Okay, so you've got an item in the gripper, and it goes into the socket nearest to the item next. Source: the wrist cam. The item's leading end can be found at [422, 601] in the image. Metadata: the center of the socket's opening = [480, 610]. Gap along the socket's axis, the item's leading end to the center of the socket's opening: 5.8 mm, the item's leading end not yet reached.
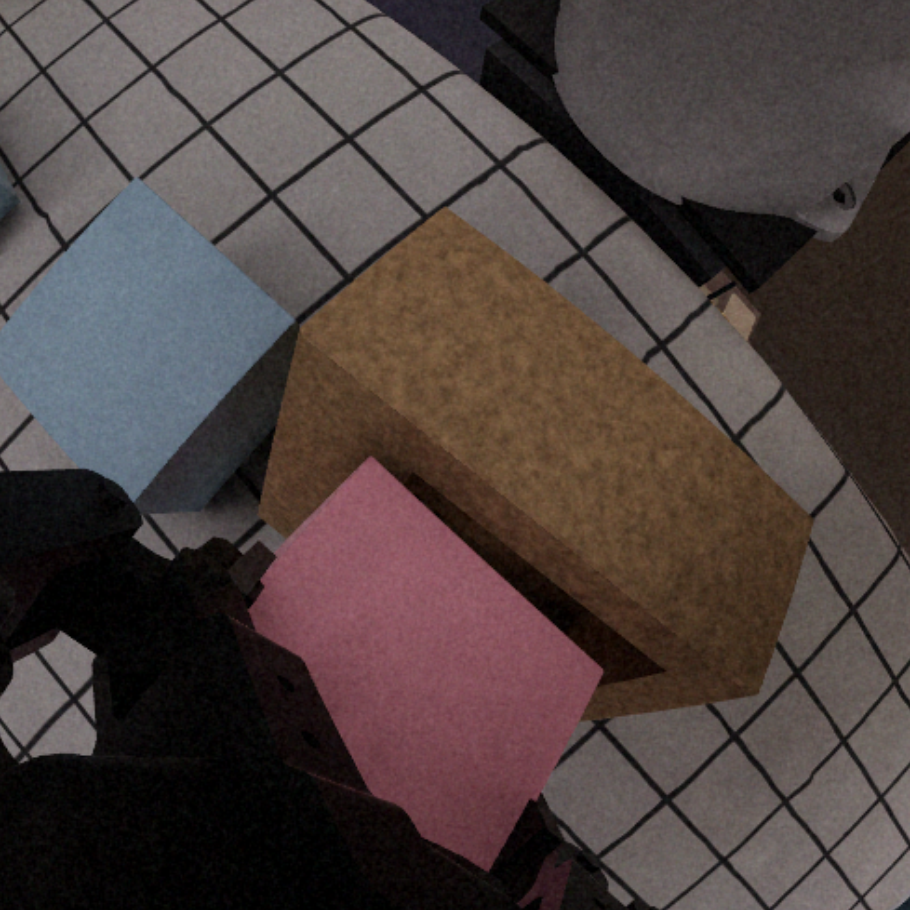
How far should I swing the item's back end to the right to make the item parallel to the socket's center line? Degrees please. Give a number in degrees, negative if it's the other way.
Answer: 0

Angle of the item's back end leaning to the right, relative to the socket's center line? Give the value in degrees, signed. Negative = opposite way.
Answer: 0

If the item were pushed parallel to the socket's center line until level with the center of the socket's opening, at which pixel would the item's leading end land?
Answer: [435, 583]

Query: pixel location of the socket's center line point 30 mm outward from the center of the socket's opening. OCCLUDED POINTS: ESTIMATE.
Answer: [415, 707]

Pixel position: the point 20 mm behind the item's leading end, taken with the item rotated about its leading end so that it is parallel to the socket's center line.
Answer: [377, 663]

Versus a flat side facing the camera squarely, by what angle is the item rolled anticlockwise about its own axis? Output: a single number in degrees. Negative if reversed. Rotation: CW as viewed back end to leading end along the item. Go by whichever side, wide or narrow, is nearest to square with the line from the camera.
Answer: -15

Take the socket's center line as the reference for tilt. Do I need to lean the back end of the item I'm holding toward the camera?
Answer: No.

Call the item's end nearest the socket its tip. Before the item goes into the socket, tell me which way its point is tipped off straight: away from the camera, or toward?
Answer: Away

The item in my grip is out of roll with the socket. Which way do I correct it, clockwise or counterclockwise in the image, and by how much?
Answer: Counterclockwise, by 8°.

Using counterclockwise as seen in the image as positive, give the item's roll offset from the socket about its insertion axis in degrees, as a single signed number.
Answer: -8

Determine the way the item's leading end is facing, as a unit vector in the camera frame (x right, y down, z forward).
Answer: [0.50, -0.65, 0.57]
